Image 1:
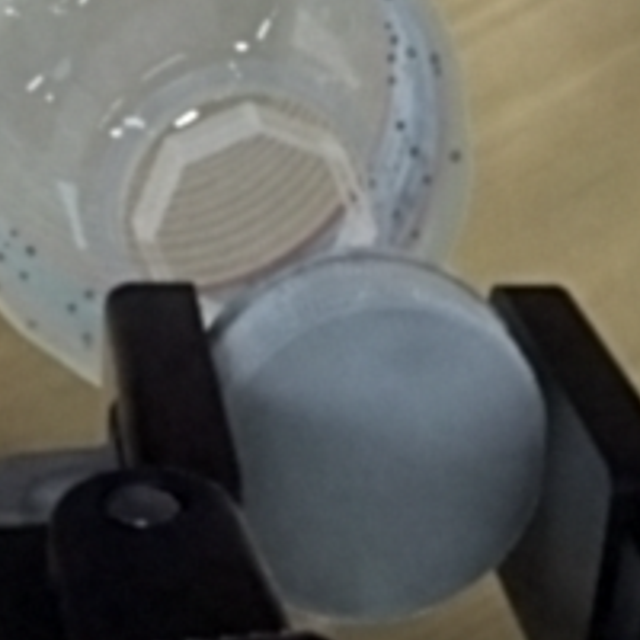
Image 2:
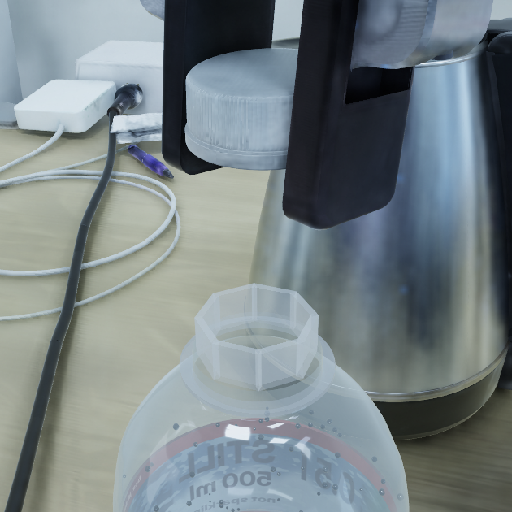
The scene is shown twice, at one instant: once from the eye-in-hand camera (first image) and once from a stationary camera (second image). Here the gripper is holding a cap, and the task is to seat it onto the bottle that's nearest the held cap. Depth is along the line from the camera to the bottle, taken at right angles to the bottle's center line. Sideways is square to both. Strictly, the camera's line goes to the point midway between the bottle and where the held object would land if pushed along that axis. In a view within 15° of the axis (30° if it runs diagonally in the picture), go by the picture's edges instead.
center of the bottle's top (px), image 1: (259, 236)
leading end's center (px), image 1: (351, 414)
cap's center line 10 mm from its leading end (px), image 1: (374, 456)
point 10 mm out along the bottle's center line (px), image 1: (273, 263)
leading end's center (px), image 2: (267, 137)
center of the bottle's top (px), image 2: (256, 316)
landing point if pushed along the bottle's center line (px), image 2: (267, 295)
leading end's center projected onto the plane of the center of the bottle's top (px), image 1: (291, 303)
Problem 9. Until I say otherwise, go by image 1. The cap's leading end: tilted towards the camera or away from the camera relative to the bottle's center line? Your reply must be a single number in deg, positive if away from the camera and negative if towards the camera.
0
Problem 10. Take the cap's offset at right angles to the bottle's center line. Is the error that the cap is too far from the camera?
Yes
